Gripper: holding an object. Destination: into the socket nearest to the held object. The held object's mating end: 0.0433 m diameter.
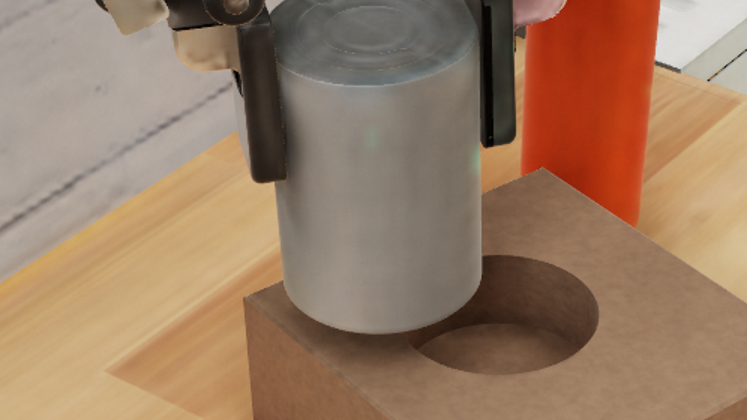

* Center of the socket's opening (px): (498,312)
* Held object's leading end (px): (382,274)
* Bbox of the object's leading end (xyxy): [283, 216, 481, 335]
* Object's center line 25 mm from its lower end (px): (377,179)
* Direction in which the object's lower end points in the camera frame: [0.00, 0.80, 0.60]
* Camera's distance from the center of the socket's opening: 48.2 cm
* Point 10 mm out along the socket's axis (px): (498,276)
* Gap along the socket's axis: 12 mm
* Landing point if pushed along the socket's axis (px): (384,319)
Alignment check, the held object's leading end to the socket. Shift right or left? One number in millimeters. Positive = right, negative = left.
25
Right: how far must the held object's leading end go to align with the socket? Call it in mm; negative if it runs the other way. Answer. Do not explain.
25
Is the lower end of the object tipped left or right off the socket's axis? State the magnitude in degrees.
1° right
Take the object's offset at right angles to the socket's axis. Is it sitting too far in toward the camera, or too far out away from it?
Too far in toward the camera
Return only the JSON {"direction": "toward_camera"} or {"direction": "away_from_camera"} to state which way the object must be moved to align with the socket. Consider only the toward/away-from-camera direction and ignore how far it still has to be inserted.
{"direction": "away_from_camera"}
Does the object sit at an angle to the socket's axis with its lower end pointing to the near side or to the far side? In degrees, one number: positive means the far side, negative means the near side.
1
